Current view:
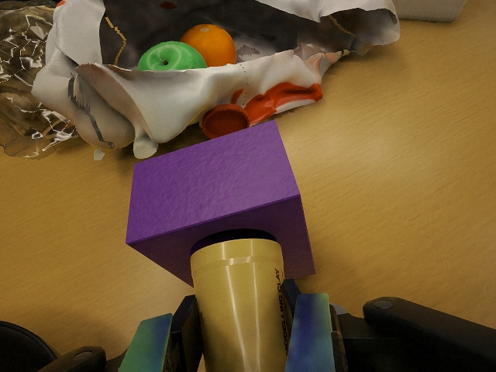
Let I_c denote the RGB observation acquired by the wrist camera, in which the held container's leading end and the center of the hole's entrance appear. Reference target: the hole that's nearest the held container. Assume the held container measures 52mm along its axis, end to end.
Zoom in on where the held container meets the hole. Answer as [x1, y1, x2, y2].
[100, 92, 380, 372]
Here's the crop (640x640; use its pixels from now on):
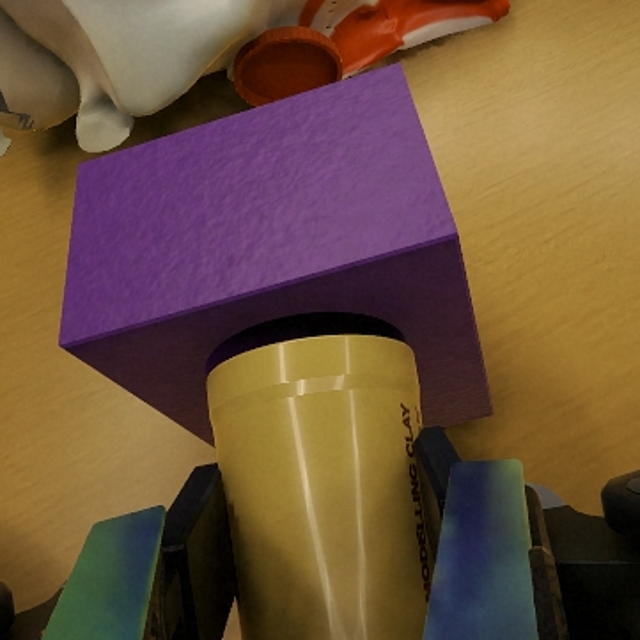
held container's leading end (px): (312, 370)
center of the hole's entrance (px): (308, 363)
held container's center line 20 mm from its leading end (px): (324, 466)
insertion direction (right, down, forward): [-0.16, -0.78, 0.60]
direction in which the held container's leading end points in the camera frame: [-0.15, -0.86, 0.48]
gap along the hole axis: 7 mm
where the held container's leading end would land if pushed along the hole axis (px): (308, 342)
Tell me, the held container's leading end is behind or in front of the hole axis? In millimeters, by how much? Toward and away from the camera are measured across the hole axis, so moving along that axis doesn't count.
11 mm in front
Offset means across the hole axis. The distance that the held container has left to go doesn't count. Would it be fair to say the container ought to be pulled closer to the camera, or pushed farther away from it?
pushed
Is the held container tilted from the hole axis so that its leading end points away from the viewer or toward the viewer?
toward
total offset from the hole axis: 11 mm
